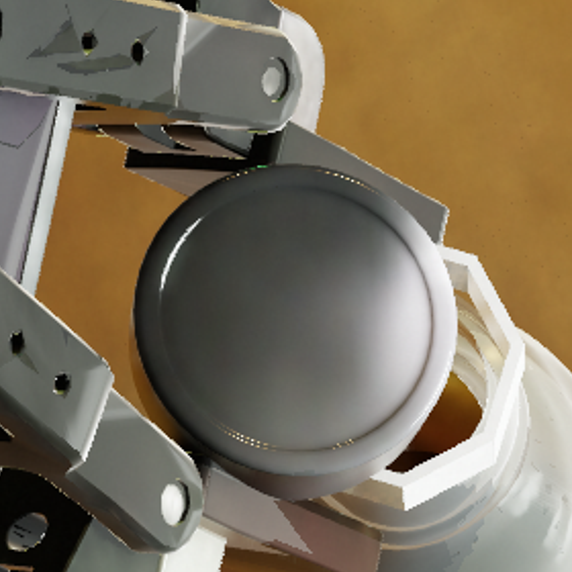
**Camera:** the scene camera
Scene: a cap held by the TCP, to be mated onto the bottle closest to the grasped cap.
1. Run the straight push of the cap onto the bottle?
Not yet. Tilt the cap's top 7 degrees left, pivoting on its leading end. Shift the cap 0.012 m right. Then slide it straight on.
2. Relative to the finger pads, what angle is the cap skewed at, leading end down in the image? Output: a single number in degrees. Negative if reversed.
1
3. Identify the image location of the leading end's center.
(284, 348)
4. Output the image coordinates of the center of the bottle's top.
(389, 356)
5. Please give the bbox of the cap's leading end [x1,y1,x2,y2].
[127, 198, 440, 501]
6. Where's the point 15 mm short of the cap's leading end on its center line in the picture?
(295, 321)
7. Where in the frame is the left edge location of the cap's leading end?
(126, 346)
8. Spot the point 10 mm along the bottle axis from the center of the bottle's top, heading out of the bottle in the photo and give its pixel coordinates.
(388, 337)
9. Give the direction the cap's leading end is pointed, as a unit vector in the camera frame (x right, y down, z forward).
[-0.07, 0.17, 0.98]
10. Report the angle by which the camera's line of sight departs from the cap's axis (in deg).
12 degrees
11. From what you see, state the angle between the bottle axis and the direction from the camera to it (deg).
12 degrees
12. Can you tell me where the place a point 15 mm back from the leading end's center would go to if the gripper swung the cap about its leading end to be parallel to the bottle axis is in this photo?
(279, 319)
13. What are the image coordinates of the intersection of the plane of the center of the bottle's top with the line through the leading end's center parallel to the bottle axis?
(286, 360)
